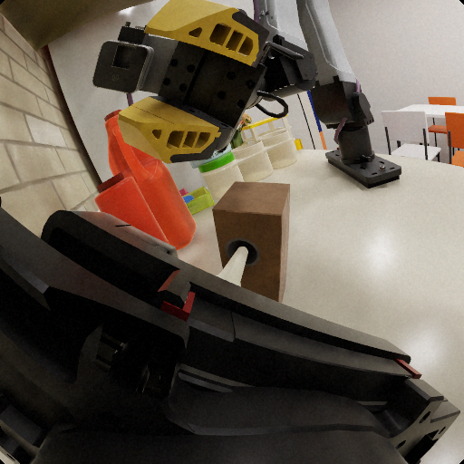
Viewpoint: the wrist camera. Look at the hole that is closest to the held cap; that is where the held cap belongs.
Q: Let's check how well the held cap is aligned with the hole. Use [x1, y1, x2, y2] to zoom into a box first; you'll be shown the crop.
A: [190, 190, 290, 290]
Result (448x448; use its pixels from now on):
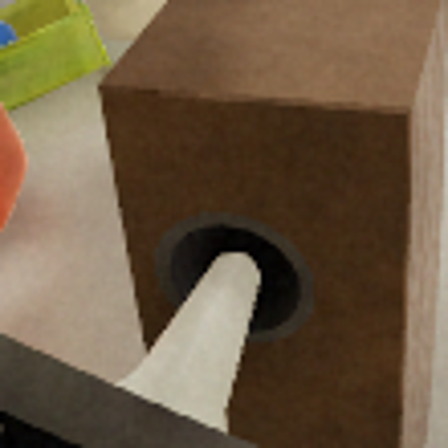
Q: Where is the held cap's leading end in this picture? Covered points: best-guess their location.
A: (242, 259)
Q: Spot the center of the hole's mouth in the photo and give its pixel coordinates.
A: (233, 281)
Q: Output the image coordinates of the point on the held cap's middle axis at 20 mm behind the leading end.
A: (186, 380)
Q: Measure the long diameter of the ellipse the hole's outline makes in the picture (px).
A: 137 px
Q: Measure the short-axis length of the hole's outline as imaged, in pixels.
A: 99 px
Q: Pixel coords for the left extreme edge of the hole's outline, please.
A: (171, 252)
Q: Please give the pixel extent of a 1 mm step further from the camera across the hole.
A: 5.3
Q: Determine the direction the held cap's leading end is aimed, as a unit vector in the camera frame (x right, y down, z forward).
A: [0.38, -0.70, 0.60]
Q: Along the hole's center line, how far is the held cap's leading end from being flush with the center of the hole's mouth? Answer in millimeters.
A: 1 mm
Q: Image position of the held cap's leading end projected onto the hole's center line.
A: (232, 284)
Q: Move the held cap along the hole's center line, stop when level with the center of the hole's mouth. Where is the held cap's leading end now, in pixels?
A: (243, 256)
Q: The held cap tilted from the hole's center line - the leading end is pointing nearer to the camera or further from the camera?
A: Nearer
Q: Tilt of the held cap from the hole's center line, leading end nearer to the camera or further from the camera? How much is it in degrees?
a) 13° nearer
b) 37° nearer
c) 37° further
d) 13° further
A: a
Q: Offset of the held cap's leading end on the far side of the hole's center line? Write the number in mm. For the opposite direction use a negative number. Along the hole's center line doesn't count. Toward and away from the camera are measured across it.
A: -5
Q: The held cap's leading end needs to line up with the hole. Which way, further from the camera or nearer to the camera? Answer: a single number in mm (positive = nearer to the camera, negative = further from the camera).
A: -5
